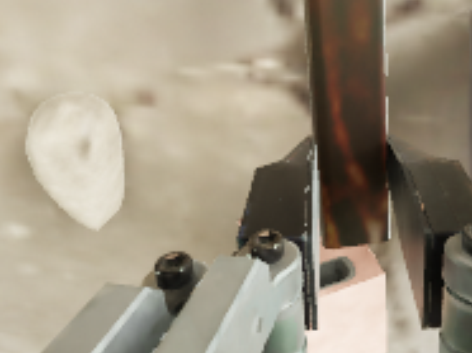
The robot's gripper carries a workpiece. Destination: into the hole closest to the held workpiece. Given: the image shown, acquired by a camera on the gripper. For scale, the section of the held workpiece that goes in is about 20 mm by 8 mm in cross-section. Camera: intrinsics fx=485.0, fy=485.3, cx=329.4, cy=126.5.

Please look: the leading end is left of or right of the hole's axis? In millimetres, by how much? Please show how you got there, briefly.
Leading end at (355, 238), hole at (318, 277)
Gap along the axis ≈ 21.8 mm
Pushed straight in, it lands at (358, 287)
Its miss has a component of 39.0 px right
Scale that way ≈ 3.15 px/mm
Offset = 39.0 / 3.15 = 12.4 mm
Final answer: Right, 12.4 mm
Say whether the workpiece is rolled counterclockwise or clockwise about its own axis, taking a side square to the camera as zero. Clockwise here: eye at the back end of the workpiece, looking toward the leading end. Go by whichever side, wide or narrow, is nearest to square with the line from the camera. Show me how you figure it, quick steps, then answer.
Across its leading end, its midline runs from (321, 243) to (388, 234)
Square to the camera, that would run from (320, 240) to (390, 237)
So it's rolled about 11° counterclockwise
Final answer: Counterclockwise
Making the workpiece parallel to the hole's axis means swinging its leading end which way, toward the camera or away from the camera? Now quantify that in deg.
Away, 15°
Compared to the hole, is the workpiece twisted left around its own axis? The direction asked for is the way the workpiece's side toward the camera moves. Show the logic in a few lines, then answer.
Across its leading end, its midline runs from (321, 243) to (388, 234)
Matched to the hole, that would run from (322, 246) to (386, 231)
So it's rolled about 10° left
Final answer: Yes
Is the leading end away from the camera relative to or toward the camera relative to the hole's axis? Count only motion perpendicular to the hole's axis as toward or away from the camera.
Toward
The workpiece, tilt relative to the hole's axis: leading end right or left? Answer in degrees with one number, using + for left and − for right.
2
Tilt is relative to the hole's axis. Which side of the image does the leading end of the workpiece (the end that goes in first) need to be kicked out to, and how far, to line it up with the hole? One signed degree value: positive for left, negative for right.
-2°
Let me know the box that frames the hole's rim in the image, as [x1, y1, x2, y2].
[286, 260, 349, 295]
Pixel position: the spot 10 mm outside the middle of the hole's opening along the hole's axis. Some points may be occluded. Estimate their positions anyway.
(315, 256)
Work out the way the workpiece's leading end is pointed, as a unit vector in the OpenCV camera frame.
[0.06, 0.95, 0.32]
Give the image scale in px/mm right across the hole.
3.1
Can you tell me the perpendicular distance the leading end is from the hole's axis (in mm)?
13.6 mm
